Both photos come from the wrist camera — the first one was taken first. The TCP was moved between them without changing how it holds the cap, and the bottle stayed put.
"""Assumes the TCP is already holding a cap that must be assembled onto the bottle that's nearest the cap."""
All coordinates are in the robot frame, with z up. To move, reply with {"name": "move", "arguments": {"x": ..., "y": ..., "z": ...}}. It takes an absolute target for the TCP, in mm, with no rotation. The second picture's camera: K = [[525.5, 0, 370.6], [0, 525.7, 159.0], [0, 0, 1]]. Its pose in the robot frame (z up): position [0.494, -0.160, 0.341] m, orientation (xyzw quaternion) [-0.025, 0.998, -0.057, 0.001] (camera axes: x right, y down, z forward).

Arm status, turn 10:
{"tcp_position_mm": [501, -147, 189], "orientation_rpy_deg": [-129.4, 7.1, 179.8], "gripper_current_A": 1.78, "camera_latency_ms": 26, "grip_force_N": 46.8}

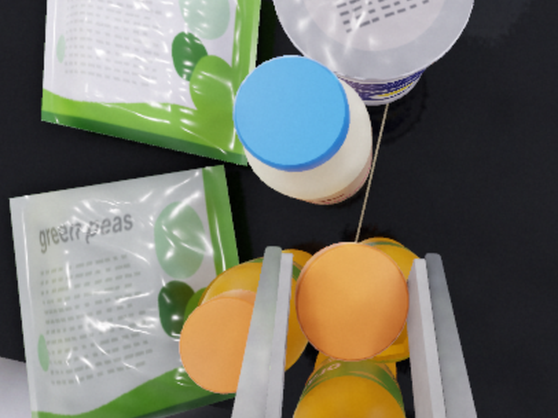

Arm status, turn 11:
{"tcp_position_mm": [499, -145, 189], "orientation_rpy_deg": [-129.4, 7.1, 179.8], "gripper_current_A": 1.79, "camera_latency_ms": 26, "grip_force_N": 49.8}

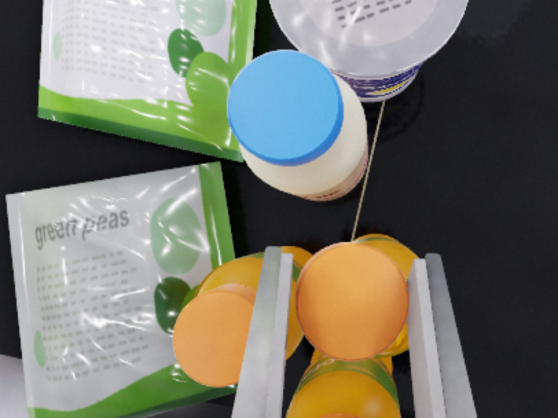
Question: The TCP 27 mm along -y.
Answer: {"name": "move", "arguments": {"x": 499, "y": -172, "z": 189}}

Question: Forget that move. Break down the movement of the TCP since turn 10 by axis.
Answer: [-2, 2, 0]

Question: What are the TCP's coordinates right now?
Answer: [499, -145, 189]
